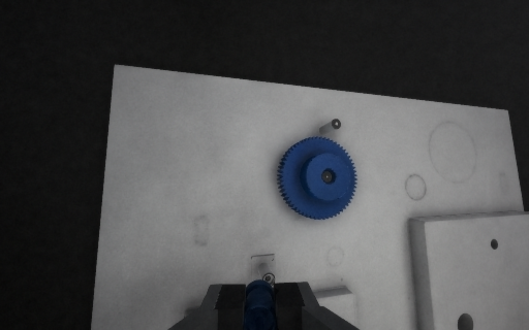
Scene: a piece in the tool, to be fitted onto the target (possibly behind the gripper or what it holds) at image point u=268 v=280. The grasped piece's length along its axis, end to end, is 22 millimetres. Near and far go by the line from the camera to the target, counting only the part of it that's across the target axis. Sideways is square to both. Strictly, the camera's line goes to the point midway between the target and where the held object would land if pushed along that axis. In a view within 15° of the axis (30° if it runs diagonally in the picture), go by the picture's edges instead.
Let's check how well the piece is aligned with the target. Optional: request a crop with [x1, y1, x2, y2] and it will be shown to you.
[180, 220, 290, 330]
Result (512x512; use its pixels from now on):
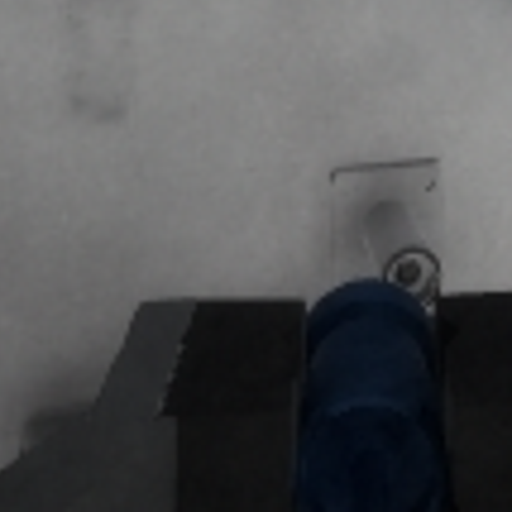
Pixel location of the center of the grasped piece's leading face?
(367, 350)
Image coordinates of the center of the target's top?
(412, 281)
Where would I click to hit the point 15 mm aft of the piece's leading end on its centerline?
(368, 474)
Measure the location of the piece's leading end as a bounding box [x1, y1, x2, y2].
[294, 275, 439, 425]
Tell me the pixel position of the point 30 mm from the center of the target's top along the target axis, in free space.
(484, 441)
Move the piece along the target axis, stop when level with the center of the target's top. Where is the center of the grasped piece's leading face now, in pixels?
(329, 225)
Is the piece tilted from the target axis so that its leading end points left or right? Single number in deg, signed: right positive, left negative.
10
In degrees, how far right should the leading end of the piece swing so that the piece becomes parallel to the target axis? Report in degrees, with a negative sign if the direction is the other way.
-10
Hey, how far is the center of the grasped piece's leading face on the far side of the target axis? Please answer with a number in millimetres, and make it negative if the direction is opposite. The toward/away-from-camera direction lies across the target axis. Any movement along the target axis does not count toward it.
-11.6
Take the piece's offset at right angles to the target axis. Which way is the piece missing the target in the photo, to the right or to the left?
It's missing it to the left.
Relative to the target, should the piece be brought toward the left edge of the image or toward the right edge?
It should be brought toward the right edge.
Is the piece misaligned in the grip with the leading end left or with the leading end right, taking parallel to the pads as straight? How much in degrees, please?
0 degrees
